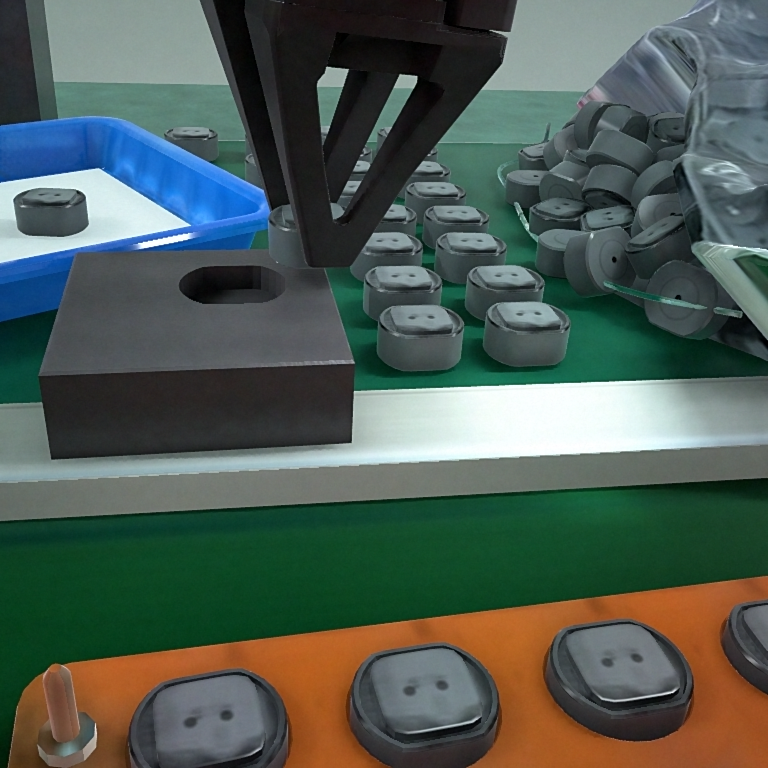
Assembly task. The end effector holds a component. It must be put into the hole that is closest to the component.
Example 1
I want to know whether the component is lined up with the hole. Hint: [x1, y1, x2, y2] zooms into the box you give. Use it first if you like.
[70, 40, 500, 470]
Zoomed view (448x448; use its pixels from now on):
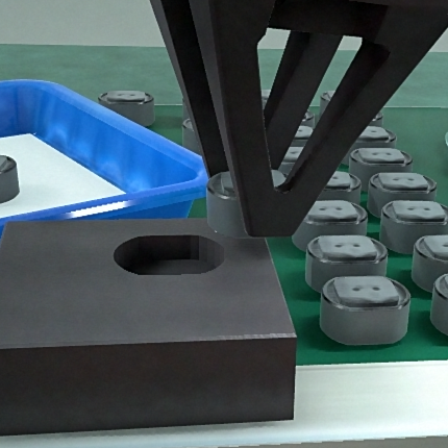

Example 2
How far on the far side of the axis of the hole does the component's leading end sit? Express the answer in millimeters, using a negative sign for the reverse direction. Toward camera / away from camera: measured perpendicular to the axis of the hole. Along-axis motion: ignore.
9.1

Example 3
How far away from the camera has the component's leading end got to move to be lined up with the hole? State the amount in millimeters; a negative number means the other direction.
-9.1

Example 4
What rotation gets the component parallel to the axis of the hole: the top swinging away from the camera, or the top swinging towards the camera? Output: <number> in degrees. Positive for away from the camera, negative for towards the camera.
0.8

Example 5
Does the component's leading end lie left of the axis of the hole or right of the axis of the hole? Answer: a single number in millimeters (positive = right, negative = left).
24.9

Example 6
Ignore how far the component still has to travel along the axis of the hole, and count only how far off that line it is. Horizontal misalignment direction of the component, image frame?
right
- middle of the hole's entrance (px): (170, 254)
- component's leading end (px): (254, 224)
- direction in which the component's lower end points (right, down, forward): [-0.03, 0.86, 0.51]
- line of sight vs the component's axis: 67.5 degrees
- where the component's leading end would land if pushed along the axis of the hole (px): (253, 242)
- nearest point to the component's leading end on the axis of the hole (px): (169, 235)
